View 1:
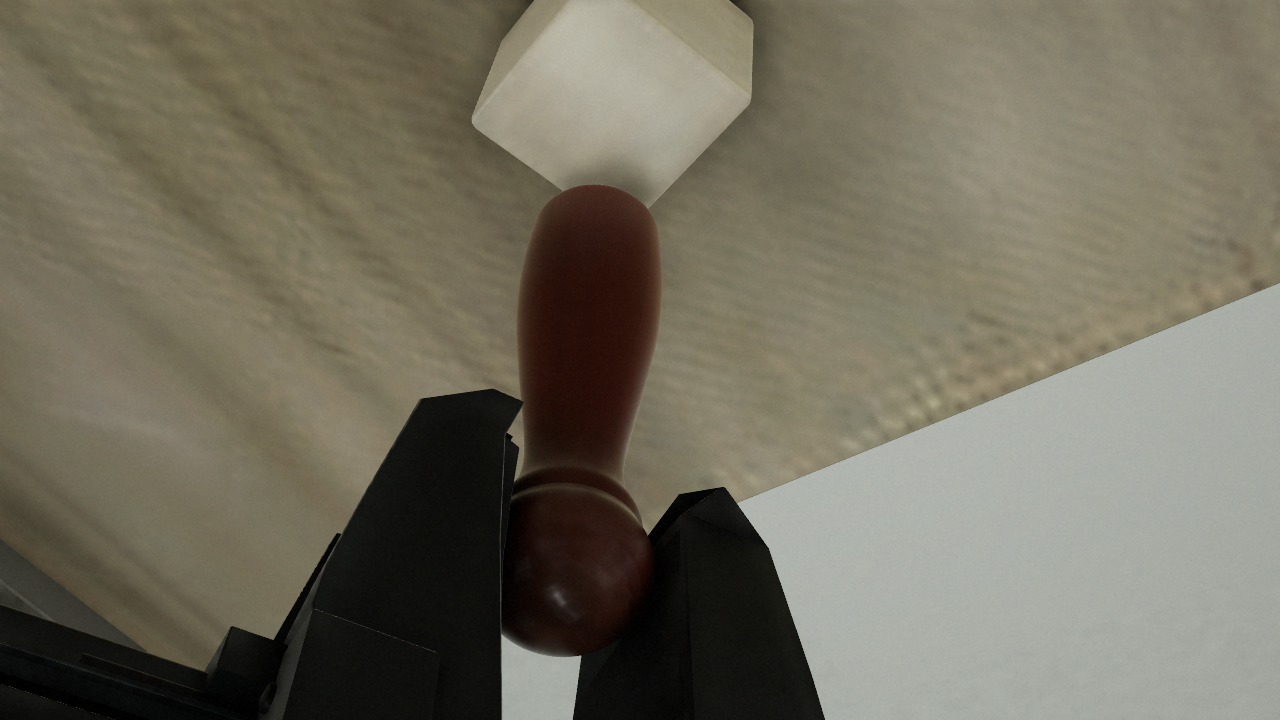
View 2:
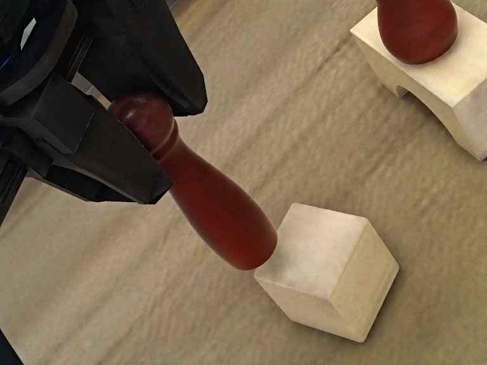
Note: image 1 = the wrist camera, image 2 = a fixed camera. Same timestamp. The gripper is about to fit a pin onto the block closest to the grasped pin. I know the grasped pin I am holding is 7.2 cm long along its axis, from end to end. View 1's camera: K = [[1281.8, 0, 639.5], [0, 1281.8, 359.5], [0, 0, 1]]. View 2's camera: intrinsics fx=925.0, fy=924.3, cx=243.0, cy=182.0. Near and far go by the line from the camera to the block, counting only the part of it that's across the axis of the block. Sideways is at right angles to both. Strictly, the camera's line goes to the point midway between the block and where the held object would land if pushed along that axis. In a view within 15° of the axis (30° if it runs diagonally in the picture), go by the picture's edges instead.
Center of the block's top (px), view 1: (608, 114)
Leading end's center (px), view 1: (596, 236)
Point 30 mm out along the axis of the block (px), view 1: (591, 229)
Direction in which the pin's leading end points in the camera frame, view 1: [0.03, -0.61, 0.79]
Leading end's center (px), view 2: (252, 245)
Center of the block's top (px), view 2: (308, 246)
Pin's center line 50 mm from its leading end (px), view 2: (166, 154)
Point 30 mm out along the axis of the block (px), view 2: (262, 193)
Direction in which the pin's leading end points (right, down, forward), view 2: [0.47, 0.54, 0.70]
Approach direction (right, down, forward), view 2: [0.48, 0.55, 0.68]
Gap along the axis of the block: 9.1 mm
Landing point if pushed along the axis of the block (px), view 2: (266, 260)
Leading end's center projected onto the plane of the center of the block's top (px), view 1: (601, 203)

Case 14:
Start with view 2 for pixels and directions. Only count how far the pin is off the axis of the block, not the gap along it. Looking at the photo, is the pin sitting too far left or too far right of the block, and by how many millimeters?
Too far left, 12.6 mm

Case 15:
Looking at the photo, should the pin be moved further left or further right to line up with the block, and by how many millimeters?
Further right, 12.6 mm

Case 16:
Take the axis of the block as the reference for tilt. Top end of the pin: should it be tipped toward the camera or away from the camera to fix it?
away

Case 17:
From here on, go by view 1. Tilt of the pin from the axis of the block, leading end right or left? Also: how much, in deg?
Left, 1°
